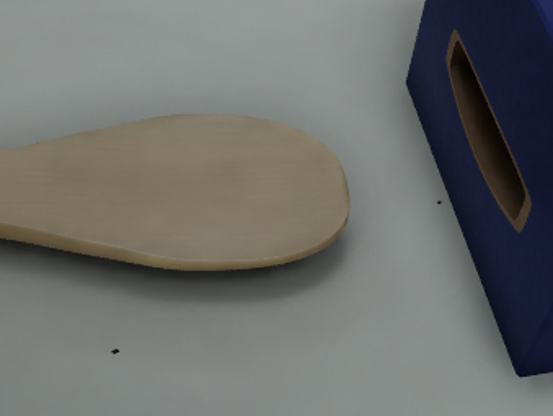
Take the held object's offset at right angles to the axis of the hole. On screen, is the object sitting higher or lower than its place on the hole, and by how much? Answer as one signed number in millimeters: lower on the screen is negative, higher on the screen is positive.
-8.4 mm
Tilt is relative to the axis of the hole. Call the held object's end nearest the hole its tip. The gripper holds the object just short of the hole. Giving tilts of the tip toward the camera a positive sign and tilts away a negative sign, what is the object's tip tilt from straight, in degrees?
+5°
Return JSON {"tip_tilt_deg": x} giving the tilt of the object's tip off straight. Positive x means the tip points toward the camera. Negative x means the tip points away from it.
{"tip_tilt_deg": 5}
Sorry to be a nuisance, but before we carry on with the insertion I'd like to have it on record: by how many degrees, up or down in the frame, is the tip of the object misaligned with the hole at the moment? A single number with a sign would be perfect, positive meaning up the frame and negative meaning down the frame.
-2°
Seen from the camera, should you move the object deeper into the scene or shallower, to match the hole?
Shallower
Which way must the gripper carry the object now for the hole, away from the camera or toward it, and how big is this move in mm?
Toward the camera, 8.2 mm.
